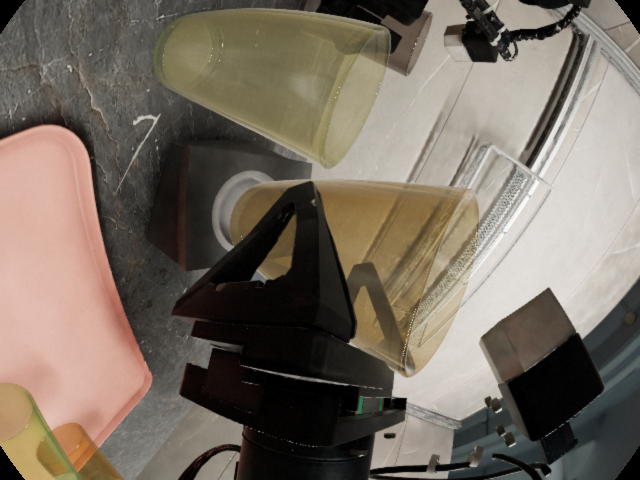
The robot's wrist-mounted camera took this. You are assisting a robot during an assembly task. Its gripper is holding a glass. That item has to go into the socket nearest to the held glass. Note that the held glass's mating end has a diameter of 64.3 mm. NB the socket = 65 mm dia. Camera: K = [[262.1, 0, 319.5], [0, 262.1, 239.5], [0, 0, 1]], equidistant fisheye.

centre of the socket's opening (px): (251, 214)
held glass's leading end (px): (264, 222)
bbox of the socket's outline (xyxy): [218, 177, 279, 249]
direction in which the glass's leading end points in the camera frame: [-0.71, -0.25, 0.66]
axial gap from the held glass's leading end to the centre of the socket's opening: 36 mm
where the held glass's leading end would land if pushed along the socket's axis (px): (240, 215)
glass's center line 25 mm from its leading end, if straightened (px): (285, 228)
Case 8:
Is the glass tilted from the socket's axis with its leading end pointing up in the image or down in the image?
up
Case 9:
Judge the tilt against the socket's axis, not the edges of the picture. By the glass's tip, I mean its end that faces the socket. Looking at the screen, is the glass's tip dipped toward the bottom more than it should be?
No
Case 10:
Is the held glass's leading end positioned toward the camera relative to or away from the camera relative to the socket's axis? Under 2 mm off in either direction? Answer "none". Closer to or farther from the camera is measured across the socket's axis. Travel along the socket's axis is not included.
toward
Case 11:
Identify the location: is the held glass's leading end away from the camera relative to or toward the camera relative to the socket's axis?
toward
